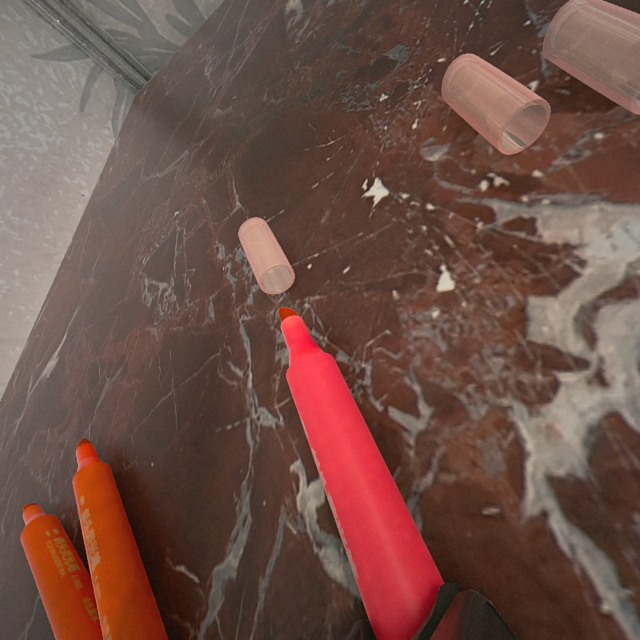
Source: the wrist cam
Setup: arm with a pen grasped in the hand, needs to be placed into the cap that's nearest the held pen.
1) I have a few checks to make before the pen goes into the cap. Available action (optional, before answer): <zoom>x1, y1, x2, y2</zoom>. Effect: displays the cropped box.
<zoom>210, 230, 370, 390</zoom>
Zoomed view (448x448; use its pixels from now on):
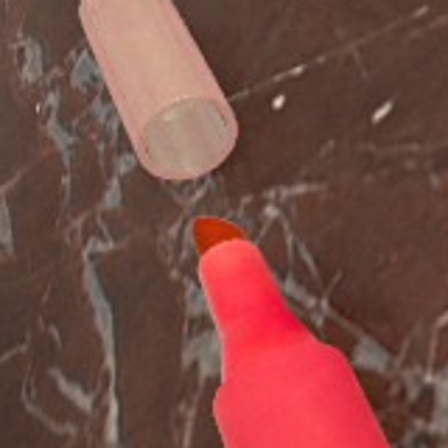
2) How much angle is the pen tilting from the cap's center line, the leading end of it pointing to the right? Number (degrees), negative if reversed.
1.5
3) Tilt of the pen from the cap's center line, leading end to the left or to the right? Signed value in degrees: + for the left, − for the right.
-1.5
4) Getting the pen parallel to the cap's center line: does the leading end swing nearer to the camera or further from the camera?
nearer
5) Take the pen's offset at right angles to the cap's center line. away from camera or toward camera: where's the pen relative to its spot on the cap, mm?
toward camera, 3.0 mm
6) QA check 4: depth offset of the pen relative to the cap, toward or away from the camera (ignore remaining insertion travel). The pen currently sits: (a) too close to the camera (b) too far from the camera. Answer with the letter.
a
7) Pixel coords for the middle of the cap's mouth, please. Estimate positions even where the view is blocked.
(188, 140)
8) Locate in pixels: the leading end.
(212, 223)
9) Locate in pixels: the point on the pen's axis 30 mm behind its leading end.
(293, 418)
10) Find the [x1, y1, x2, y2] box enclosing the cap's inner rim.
[147, 106, 227, 172]
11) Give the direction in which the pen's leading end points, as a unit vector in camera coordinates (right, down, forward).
[-0.34, -0.67, 0.66]
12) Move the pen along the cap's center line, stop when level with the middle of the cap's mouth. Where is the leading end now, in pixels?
(169, 130)
